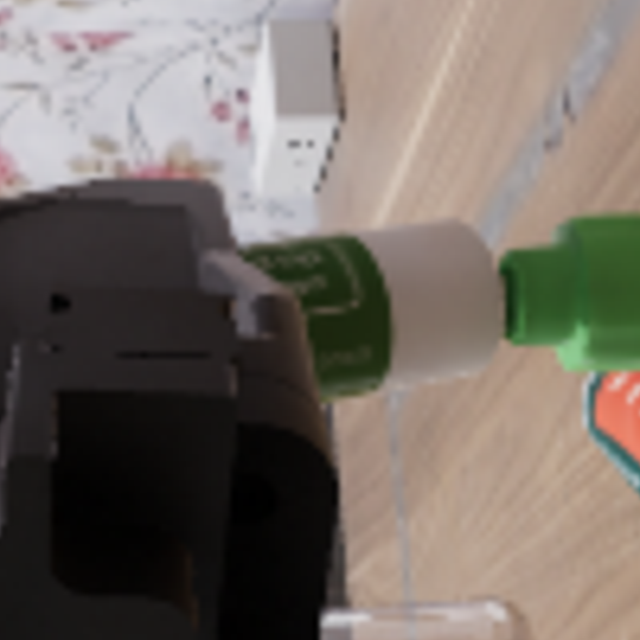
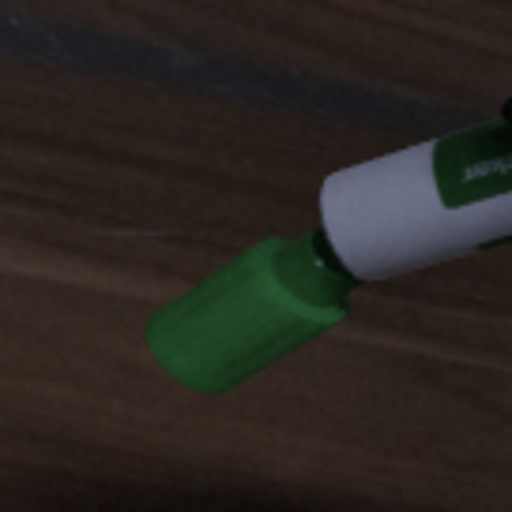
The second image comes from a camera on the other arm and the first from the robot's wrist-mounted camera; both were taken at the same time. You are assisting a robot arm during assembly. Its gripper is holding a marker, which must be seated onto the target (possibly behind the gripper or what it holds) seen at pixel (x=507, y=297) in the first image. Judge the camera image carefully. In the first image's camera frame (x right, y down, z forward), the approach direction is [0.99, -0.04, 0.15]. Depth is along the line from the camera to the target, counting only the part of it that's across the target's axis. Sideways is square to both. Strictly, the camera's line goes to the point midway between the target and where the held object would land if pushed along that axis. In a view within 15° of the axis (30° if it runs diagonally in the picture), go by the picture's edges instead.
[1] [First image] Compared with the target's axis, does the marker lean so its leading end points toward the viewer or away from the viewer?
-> Away
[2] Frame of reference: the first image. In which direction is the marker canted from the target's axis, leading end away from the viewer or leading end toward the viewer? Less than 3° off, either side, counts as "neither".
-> Away
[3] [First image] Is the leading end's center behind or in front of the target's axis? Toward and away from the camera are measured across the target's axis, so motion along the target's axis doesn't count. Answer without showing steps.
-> Behind
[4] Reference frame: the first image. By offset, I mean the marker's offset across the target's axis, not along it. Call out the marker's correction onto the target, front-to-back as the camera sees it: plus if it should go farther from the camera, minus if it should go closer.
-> -3 mm
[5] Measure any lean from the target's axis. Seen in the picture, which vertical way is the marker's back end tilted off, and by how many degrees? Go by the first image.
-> Down, 6°
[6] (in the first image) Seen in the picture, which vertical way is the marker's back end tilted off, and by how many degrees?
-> Down, 6°
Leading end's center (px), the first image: x=462, y=296
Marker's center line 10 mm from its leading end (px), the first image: x=383, y=309
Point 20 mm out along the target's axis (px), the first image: x=322, y=304
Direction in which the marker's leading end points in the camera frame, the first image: [0.87, -0.15, 0.47]
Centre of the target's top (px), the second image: x=340, y=254
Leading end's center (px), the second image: x=349, y=228
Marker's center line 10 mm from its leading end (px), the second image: x=430, y=203
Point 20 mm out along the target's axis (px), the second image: x=469, y=169
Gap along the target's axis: 4 mm
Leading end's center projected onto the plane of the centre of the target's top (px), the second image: x=323, y=245
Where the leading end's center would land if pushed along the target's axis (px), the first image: x=500, y=294
